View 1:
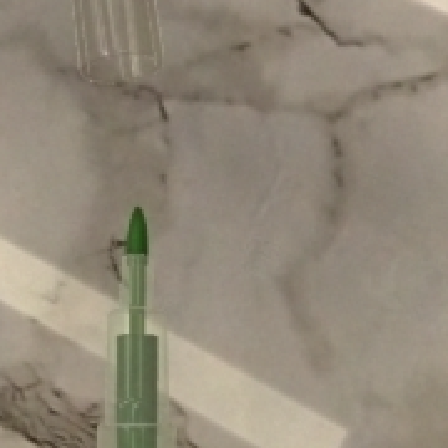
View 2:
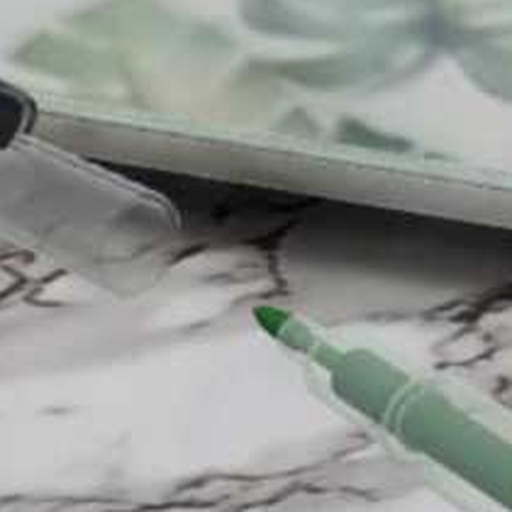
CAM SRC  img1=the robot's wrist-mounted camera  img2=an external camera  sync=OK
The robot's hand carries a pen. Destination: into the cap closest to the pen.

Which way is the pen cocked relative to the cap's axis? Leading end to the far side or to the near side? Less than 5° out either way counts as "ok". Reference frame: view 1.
ok
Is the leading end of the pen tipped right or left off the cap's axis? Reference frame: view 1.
right
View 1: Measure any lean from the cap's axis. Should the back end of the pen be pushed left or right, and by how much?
Right, 8°
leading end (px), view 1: (138, 205)
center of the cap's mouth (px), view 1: (122, 68)
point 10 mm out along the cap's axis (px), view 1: (133, 149)
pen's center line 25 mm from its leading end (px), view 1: (136, 409)
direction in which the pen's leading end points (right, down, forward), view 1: [0.01, -1.00, -0.05]
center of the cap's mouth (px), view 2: (139, 245)
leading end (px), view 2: (255, 308)
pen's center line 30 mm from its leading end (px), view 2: (444, 433)
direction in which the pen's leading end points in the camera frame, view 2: [-0.55, -0.35, 0.76]
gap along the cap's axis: 16.7 mm
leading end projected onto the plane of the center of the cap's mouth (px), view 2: (135, 249)
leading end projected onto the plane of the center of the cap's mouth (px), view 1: (119, 69)
